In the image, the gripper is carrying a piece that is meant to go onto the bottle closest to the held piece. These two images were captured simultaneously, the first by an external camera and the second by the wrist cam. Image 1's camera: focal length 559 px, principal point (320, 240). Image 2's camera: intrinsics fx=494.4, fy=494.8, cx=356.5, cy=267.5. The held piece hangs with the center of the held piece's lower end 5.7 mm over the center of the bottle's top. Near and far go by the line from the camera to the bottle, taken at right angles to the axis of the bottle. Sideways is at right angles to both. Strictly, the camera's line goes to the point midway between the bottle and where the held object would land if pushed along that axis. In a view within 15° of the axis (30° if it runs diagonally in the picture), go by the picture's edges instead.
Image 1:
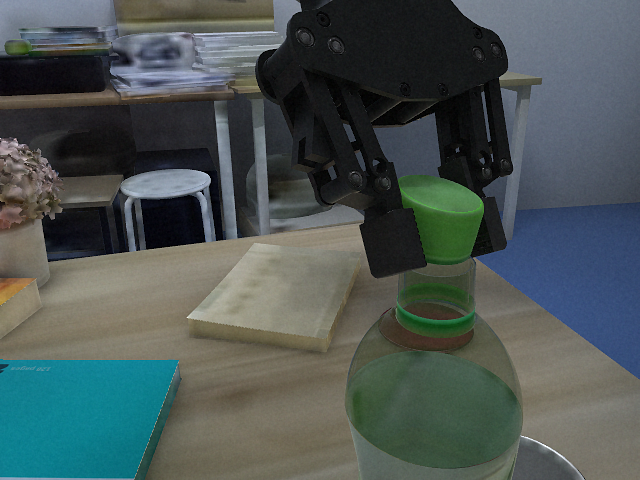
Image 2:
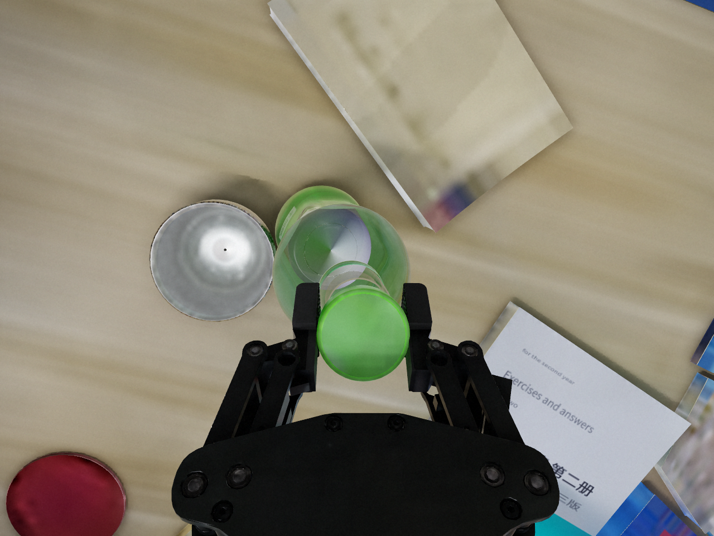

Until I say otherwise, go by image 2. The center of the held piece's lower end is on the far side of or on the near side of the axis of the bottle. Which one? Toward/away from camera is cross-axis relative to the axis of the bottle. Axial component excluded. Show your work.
Image 2: leading end at (361, 328), bottle at (357, 308)
Image 1: leading end at (425, 240), bottle at (437, 261)
Let g be the gap along the axis, d the offset away from image 2's camera, and s the offset to the right in image 2
s ≈ -1.4 mm
In image 2 it looks 6.7 mm out along the axis: 0.3 g + 0.95 d + 0.01 s = 6.7
In image 1 it looks 6.6 mm out along the axis: 0.91 g + 0.17 d - 0.38 s = 6.6
Solving: g = 5.7 mm, d = 5.3 mm
Answer: far side
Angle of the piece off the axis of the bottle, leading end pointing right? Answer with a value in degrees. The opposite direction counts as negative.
1
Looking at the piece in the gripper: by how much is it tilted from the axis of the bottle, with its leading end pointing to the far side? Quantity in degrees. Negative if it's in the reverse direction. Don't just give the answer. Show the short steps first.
If it were straight, the piece would be seen about 20° from end-on
It's seen about 7° from end-on
Its back end leans 20 - 7 = 13° to the near side, so its leading end points to the far side
Answer: 13
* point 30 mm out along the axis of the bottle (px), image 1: (443, 173)
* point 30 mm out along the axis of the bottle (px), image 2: (369, 336)
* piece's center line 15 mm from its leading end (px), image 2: (362, 333)
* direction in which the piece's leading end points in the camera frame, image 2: [-0.01, 0.01, 1.00]
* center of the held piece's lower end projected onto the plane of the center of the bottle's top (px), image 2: (359, 323)
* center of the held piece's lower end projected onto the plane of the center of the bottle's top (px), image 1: (424, 256)
